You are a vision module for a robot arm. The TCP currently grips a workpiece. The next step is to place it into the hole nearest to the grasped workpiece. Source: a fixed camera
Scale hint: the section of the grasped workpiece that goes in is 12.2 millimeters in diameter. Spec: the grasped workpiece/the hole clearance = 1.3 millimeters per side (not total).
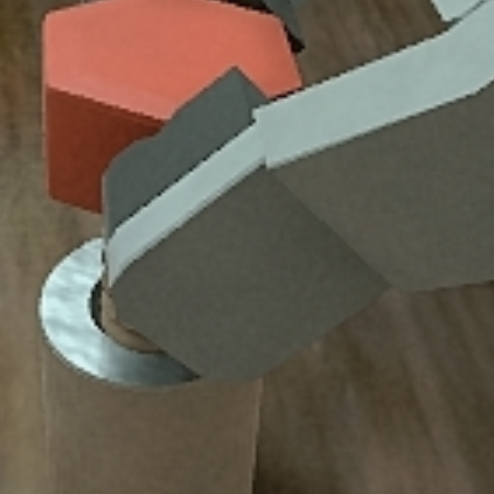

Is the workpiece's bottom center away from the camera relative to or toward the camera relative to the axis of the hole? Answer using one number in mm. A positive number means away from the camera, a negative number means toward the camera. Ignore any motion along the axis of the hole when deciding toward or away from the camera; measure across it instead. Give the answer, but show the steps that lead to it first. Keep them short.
Bottom at [158, 323], hole at [155, 301]
Gap along the axis ≈ 3.0 mm
Pushed straight in, it lands at [158, 342]
Its miss has a component of 40.6 px toward the camera
Scale that way ≈ 6.48 px/mm
Offset = 40.6 / 6.48 = 6.3 mm
Answer: -6.3
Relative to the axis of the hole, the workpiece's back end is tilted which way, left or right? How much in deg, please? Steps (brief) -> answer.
Bottom at [158, 323]
30 mm back along its center line: [169, 86]
If it were straight, that would be at [163, 98]
The difference has a component of 6.4 px right
At about 10.82 px/mm, that's 6.4 / 10.82 = 0.6 mm
Its back end leans asin(0.6 / 30) = 1° that way, so its bottom points left
Answer: right, 1°
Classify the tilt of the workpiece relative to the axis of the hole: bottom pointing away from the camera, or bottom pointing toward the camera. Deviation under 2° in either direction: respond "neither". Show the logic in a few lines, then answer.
If it were straight, the workpiece would be seen about 44° from end-on
It's seen about 48° from end-on
Its back end leans 48 - 44 = 4° away from the camera, so its bottom points toward the camera
Answer: toward
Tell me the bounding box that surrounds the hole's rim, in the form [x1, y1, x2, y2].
[88, 257, 221, 350]
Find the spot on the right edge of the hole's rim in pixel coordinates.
[221, 302]
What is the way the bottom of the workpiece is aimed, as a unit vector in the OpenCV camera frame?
[-0.15, 0.81, 0.57]
